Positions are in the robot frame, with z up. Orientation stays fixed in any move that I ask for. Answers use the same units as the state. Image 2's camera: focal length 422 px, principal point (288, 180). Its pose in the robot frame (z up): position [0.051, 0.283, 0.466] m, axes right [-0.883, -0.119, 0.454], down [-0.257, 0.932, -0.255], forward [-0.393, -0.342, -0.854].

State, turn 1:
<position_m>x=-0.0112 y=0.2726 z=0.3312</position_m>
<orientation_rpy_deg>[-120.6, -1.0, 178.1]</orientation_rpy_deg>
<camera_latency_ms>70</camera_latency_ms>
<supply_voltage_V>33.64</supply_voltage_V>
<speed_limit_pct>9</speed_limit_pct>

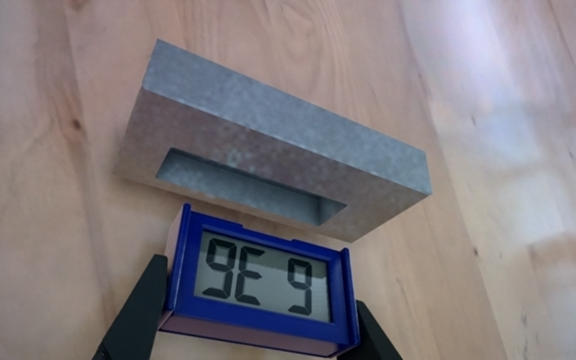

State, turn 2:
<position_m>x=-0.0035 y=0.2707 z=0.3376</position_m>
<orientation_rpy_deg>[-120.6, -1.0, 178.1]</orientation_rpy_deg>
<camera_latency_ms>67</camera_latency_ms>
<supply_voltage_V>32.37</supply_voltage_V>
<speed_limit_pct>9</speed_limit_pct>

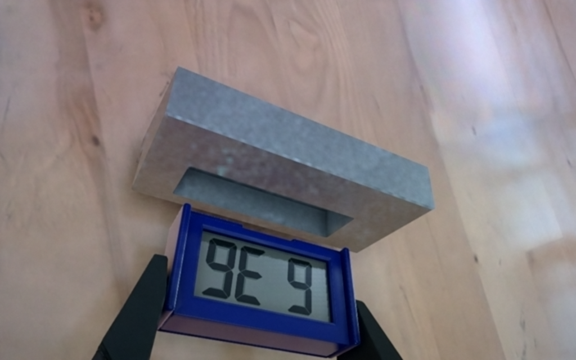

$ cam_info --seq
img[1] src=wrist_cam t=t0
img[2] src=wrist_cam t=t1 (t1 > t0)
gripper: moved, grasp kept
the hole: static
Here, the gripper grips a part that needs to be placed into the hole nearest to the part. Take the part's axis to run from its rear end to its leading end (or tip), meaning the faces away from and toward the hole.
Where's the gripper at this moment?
x=-0.0035 y=0.2707 z=0.3376
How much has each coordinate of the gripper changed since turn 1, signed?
x=0.0077 y=-0.0019 z=0.0064
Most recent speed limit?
9%
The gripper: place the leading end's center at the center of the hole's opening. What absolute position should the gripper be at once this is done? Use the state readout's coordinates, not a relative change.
x=-0.0036 y=0.2589 z=0.3363
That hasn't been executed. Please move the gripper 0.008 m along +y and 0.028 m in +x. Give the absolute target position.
x=0.0245 y=0.2787 z=0.3376
